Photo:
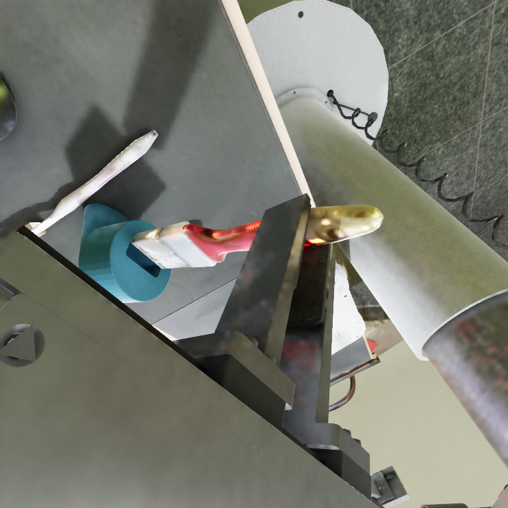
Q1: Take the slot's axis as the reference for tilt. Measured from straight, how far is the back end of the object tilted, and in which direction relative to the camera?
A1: 19°, toward the camera
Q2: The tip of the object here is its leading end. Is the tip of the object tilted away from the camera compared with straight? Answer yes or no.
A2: yes
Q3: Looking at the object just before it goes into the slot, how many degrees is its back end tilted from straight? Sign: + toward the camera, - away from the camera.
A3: +19°
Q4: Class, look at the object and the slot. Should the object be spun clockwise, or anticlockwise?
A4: anticlockwise
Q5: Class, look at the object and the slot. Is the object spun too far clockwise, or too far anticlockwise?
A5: clockwise
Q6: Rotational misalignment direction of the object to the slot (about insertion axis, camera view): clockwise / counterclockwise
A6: clockwise
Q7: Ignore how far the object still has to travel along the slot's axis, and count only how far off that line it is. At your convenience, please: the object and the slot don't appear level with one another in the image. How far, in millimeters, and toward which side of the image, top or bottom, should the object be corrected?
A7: Toward the bottom, 6.7 mm
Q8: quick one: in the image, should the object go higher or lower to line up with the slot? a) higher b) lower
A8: b
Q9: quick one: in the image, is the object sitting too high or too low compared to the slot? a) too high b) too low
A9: a
